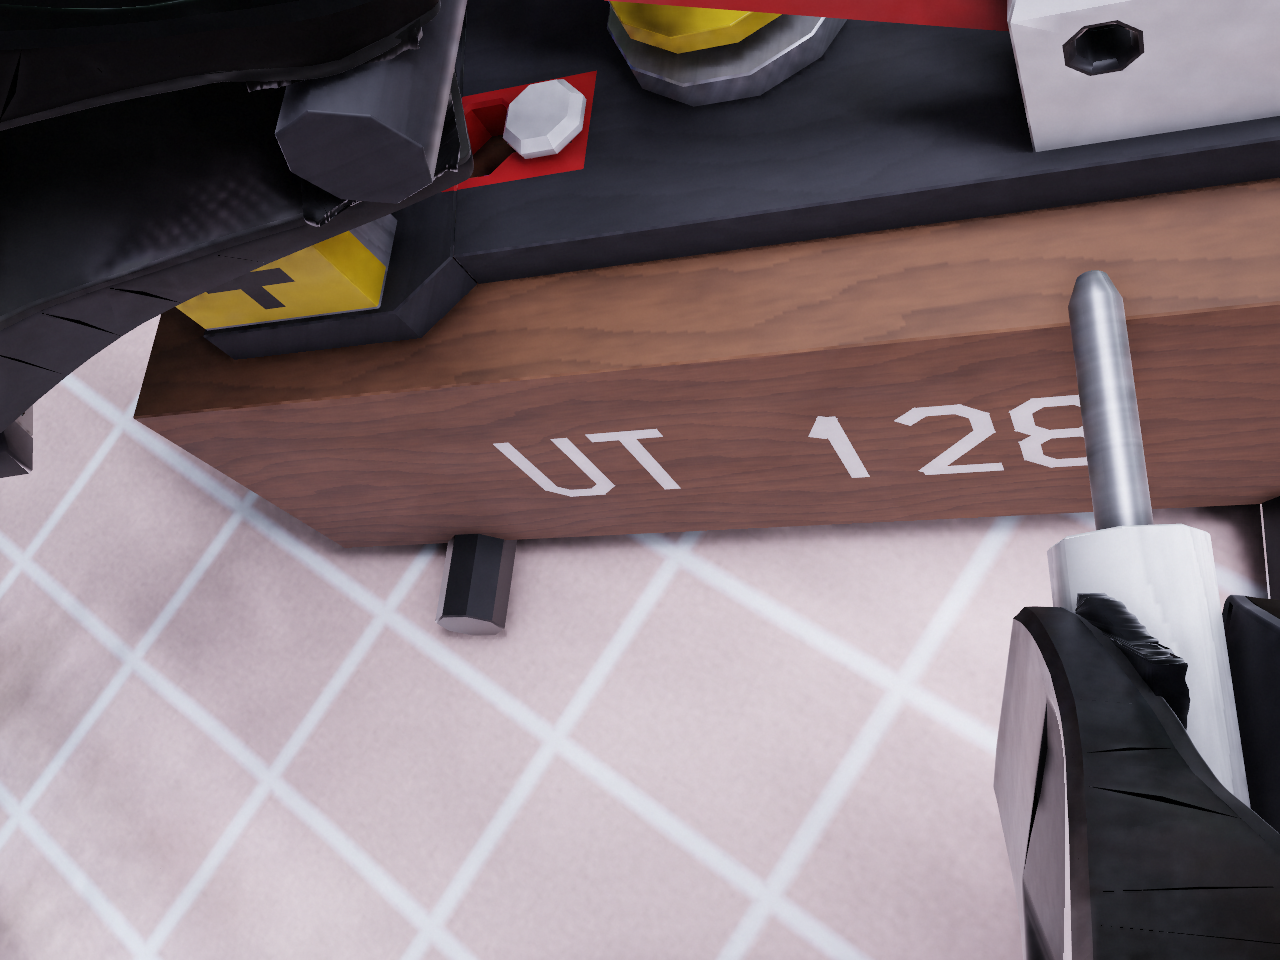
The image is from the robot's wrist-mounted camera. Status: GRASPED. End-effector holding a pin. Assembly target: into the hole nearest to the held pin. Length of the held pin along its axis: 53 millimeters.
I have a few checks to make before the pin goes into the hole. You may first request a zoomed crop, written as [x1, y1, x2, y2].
[590, 0, 1280, 690]
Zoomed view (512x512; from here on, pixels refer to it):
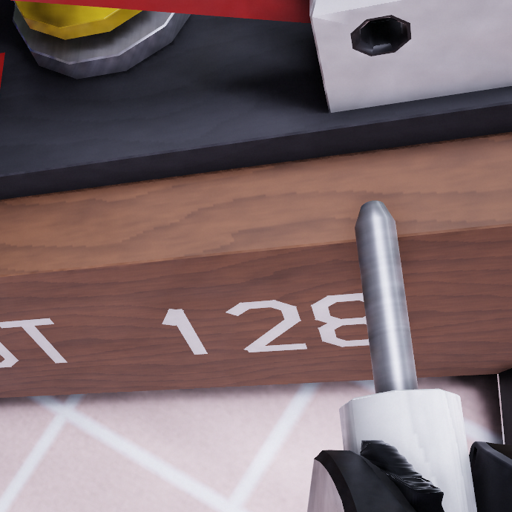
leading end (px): (372, 203)
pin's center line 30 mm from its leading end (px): (402, 431)
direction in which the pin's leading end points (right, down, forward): [-0.03, -0.97, 0.25]
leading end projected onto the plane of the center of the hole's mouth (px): (365, 25)
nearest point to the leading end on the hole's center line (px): (388, 212)
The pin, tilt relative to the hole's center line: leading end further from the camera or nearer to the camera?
nearer
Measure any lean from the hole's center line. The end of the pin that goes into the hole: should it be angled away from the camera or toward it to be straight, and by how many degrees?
Away from the camera, 9.8°
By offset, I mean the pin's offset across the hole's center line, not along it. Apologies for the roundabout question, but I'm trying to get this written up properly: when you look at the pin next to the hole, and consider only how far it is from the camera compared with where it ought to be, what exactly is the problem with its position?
It's too close to the camera
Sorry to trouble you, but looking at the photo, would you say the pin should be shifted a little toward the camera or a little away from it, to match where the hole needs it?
away
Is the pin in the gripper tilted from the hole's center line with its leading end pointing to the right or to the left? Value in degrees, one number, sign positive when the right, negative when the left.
-4.6
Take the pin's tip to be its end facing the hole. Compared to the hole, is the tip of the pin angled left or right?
Left.
